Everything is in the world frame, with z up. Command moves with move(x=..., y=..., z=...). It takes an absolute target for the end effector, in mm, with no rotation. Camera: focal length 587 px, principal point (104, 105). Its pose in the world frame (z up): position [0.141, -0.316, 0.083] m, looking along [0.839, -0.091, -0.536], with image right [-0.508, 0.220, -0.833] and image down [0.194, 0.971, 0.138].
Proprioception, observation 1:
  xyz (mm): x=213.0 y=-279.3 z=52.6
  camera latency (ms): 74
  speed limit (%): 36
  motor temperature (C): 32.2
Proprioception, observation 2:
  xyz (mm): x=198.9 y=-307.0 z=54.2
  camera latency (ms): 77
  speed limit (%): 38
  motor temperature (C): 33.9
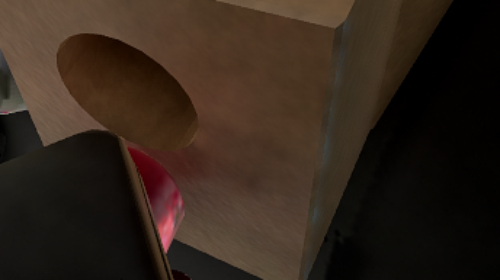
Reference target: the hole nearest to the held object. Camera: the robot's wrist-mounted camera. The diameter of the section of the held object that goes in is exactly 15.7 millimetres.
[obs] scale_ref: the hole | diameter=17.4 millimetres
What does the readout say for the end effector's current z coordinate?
54.2

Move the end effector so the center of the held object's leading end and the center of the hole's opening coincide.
move(x=192.5, y=-316.4, z=57.9)

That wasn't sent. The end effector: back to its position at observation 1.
move(x=213.0, y=-279.3, z=52.6)
